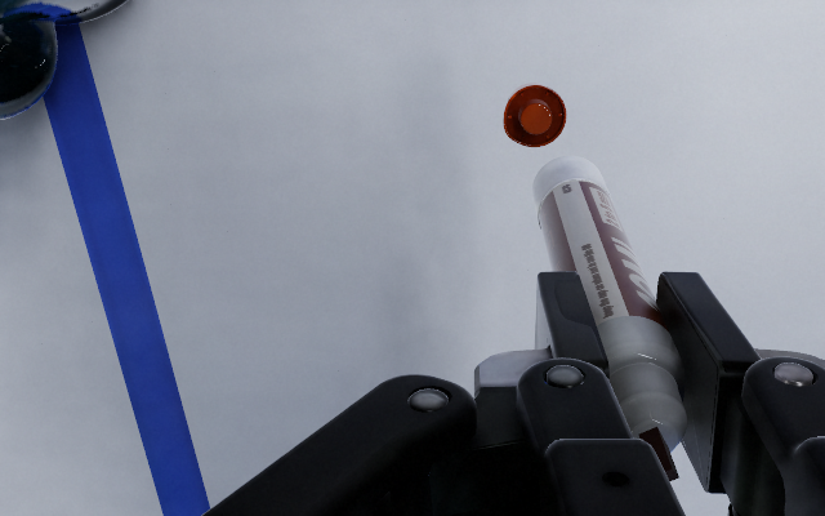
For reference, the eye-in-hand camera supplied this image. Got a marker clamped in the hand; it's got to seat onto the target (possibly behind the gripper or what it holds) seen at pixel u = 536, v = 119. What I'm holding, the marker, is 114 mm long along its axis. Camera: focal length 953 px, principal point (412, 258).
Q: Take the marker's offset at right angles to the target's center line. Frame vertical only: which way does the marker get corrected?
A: Toward the top

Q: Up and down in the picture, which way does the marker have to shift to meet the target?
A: Up

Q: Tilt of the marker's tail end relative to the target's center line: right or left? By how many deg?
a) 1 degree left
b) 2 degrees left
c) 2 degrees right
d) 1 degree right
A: c

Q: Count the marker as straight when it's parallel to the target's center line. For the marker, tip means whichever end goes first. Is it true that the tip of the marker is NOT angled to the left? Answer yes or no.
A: no

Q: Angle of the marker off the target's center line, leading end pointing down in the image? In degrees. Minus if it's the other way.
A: -9

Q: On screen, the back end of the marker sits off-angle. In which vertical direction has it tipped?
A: Down

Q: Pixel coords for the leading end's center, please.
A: (567, 189)

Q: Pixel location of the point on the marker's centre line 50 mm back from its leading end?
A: (598, 278)

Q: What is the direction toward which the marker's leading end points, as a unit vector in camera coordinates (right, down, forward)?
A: [0.02, -0.43, 0.90]

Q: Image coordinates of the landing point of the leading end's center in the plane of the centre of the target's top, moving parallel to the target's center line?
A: (554, 158)
